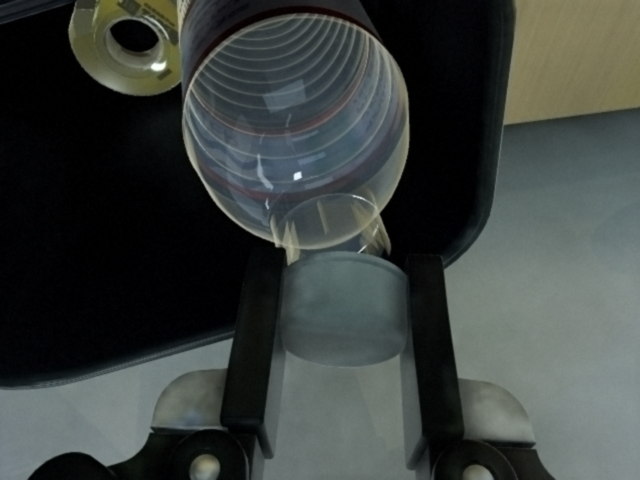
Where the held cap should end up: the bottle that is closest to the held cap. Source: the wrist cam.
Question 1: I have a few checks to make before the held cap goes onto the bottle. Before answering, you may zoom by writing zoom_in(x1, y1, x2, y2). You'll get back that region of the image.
zoom_in(260, 180, 440, 360)
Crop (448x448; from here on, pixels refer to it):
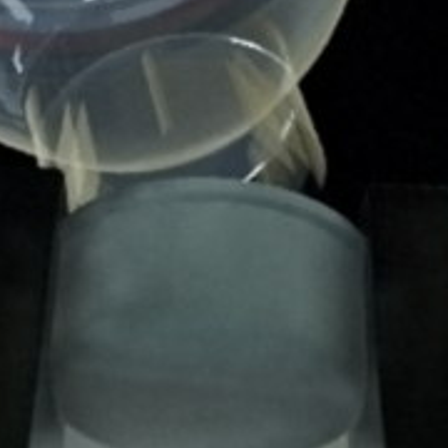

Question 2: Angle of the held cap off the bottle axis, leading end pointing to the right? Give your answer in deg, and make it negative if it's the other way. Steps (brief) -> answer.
Leading end at (208, 275)
10 mm back along its center line: (204, 378)
If it were straight, that would be at (236, 374)
The difference has a component of 31.7 px to the left
At about 12.17 px/mm, that's 31.7 / 12.17 = 2.6 mm
Its back end leans asin(2.6 / 10) = 15° that way, so its leading end points to the right
Answer: 15

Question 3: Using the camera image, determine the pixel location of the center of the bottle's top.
(190, 202)

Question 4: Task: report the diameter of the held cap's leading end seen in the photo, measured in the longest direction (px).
337 px

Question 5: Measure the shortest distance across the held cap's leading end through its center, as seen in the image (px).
179 px

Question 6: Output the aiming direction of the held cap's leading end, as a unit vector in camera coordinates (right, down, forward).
[0.06, -0.79, 0.61]

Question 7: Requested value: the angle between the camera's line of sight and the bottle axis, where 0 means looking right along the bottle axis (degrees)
54 degrees

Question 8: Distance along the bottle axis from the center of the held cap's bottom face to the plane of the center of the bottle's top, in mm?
6.6 mm

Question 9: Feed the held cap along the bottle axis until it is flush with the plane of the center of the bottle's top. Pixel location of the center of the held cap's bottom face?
(191, 215)
